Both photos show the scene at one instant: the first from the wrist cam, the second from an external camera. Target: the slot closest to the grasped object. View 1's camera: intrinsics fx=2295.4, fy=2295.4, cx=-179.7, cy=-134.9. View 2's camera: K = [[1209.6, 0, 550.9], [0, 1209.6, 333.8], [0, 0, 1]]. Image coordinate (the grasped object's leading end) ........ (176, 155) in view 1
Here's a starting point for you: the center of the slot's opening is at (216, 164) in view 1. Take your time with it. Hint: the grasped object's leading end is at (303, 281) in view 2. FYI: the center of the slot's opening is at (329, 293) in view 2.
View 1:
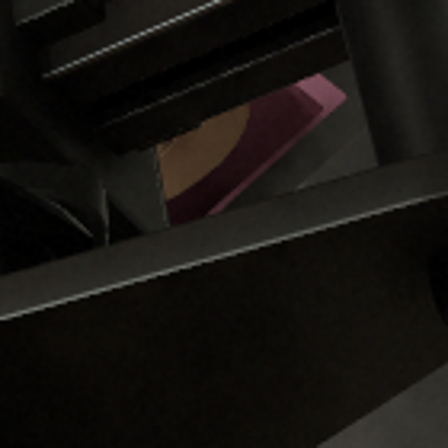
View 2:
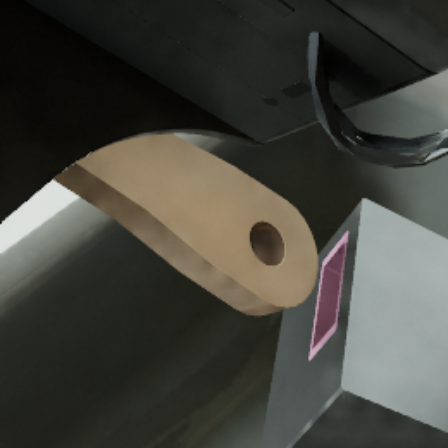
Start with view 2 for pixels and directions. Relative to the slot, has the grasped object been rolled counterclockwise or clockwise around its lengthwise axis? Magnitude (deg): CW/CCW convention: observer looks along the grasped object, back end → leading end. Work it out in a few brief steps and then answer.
Across its leading end, its midline runs from (298, 306) to (307, 256)
Matched to the slot, that would run from (304, 303) to (302, 259)
So it's rolled about 16° clockwise
So: clockwise, 16 degrees
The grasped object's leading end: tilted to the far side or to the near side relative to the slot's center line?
far side
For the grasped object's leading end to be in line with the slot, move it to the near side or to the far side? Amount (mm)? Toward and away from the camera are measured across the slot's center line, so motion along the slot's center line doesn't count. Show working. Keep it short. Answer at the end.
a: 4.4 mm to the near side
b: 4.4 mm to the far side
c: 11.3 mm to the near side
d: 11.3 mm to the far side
View 2: leading end at (303, 281), slot at (329, 293)
View 1: leading end at (176, 155), slot at (216, 164)
Let g be the gap along the axis, d the offset away from view 2's camera, and s the offset downward in view 2
s ≈ -0.2 mm
In view 2 it looks 5.6 mm out along the axis: 0.96 g + 0.28 d = 5.6
In view 1 it looks -2.7 mm across the axis (right is positive): 0.65 d - 0.76 s = -2.7
Solving: g = 7.1 mm, d = -4.4 mm
So: b
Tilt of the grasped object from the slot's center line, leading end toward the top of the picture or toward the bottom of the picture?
down
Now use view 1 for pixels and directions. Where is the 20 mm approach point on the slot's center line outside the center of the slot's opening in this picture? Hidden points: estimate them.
(121, 42)
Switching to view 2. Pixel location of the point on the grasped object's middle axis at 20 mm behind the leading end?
(227, 231)
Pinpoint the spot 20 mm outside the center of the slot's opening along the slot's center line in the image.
(237, 252)
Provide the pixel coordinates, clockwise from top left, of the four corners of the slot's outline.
(345, 239), (335, 323), (311, 350), (323, 267)
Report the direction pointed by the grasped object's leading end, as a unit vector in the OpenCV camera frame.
[0.54, 0.42, 0.73]
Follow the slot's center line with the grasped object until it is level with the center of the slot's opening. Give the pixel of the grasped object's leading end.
(335, 295)
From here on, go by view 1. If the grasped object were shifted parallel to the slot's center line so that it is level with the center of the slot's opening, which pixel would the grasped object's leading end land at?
(209, 198)
